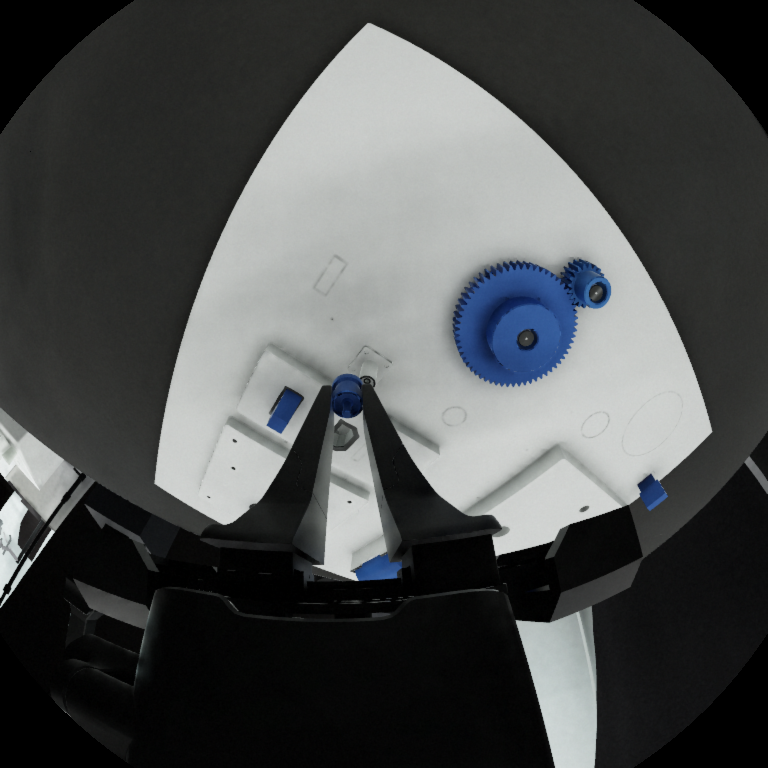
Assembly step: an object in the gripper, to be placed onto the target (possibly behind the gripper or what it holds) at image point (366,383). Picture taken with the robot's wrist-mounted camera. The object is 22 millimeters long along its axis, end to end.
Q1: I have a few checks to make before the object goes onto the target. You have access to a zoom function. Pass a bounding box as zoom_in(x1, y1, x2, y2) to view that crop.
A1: zoom_in(300, 360, 400, 460)
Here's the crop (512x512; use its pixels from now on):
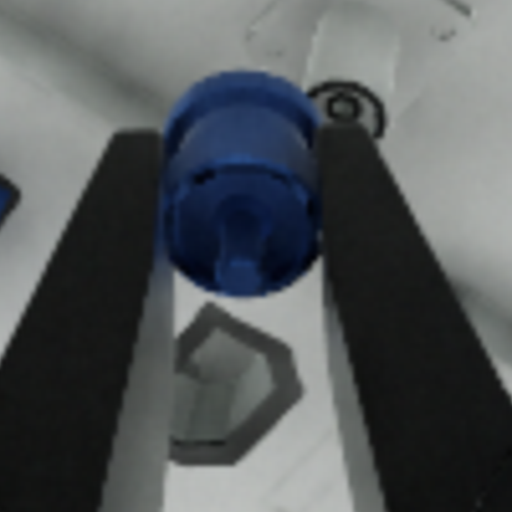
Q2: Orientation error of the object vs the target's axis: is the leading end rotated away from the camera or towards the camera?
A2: Away
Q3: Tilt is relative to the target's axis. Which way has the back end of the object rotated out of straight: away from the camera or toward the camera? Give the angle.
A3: Toward the camera, 6°
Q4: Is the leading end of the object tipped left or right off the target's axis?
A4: Left
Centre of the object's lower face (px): (245, 140)
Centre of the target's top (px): (341, 121)
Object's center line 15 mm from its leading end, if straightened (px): (217, 240)
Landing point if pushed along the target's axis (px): (254, 107)
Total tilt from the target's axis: 9°
